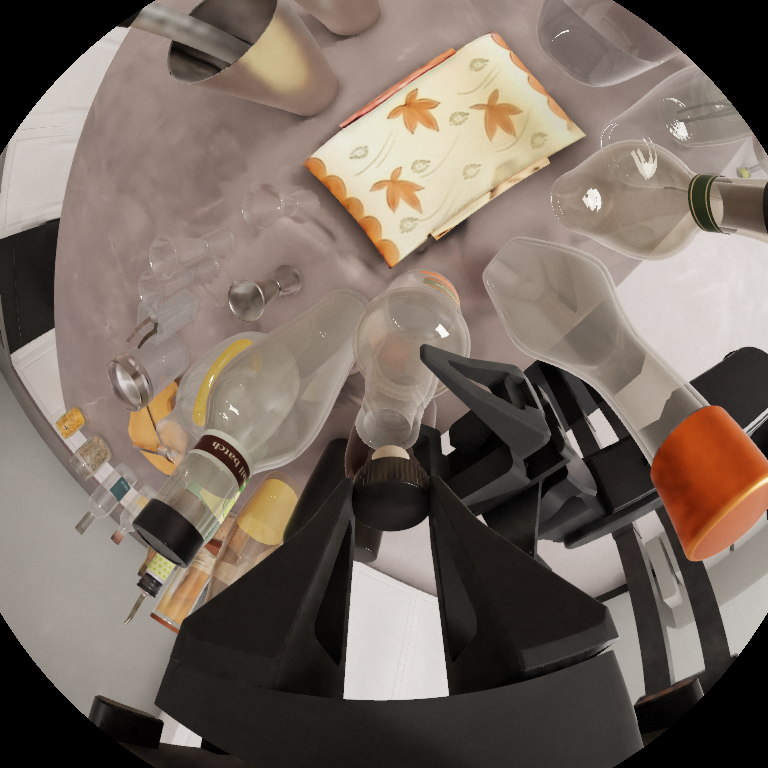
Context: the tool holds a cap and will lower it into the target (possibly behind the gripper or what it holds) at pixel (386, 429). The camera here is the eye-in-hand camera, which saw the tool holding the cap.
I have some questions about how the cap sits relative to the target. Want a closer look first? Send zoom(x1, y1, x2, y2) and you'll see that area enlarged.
zoom(310, 350, 490, 530)
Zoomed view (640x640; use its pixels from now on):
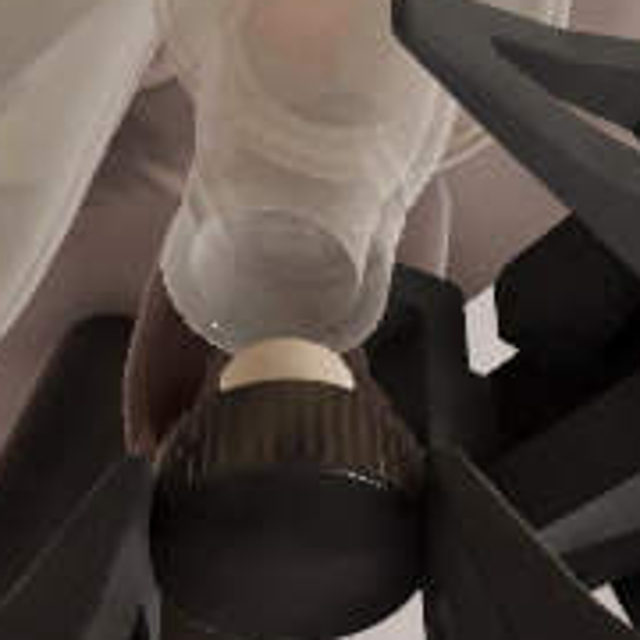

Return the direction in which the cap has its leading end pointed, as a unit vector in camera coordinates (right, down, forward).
[0.00, -0.44, 0.90]

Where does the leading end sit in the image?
(285, 385)

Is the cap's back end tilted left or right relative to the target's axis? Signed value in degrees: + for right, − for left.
+10

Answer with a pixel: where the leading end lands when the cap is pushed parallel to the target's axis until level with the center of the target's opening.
(311, 283)

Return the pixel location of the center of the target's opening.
(271, 283)

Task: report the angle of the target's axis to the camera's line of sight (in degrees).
40°

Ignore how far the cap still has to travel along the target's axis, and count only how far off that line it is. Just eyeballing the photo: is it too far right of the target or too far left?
It's too far right.

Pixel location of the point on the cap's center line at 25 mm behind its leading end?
(289, 548)

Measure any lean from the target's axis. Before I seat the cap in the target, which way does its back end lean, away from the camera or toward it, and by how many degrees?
Toward the camera, by 6 degrees.

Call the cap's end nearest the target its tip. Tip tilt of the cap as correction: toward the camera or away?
As correction, the tip should be tilted 6° toward the camera.

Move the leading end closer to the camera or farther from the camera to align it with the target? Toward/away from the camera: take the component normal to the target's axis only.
farther

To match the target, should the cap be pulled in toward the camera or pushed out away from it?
Pushed out
